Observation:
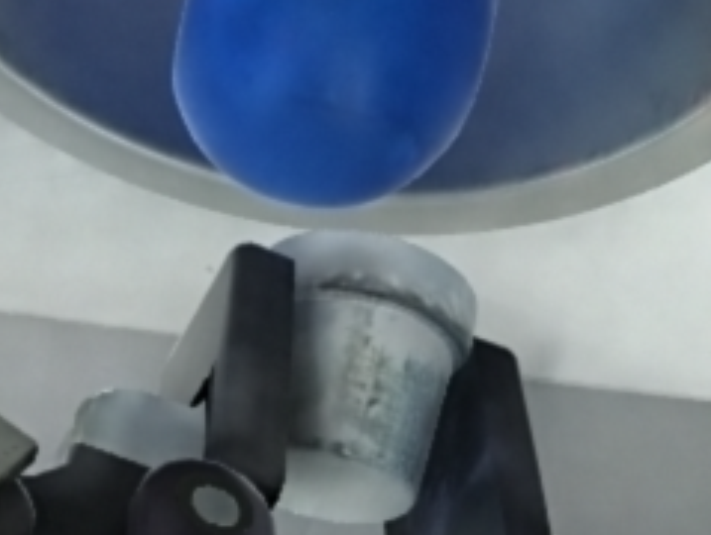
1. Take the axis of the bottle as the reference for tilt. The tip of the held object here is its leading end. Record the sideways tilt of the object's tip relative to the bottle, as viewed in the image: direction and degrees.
Right, 3.5°
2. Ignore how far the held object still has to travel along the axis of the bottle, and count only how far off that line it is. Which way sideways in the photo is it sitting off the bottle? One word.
right
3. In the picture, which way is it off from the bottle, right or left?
right
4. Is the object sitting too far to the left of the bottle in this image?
No
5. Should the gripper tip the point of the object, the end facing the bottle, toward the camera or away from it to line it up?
Away from it
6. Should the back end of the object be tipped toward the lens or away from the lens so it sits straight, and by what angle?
Toward the lens, 4.0°
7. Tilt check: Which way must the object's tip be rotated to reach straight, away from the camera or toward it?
The tip must be rotated 4.0° away from the camera.
